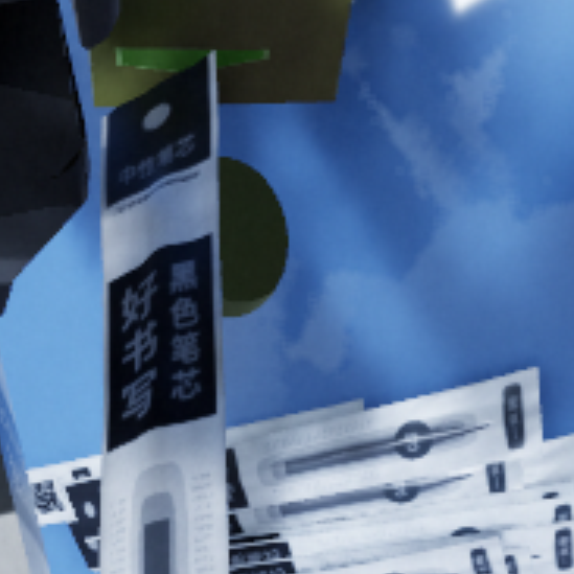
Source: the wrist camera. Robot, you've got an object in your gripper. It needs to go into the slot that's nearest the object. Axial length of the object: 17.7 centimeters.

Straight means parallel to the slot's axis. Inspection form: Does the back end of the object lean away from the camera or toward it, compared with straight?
The back end leans 6° away from the camera.

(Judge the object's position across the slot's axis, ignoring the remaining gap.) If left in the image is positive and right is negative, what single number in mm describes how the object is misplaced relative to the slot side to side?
+7.3 mm

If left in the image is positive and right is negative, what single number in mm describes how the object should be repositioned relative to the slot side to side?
-7.3 mm

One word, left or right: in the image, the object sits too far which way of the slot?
left
